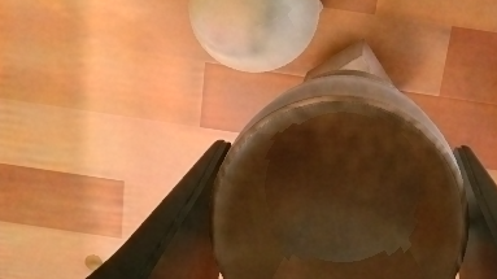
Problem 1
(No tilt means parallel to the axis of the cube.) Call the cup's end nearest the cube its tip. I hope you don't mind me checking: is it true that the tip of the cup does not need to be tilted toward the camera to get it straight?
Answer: No
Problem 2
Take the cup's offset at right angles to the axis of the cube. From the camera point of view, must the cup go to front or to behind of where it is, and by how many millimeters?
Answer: To behind, 5.4 mm
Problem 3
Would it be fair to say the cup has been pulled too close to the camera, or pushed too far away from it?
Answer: pulled
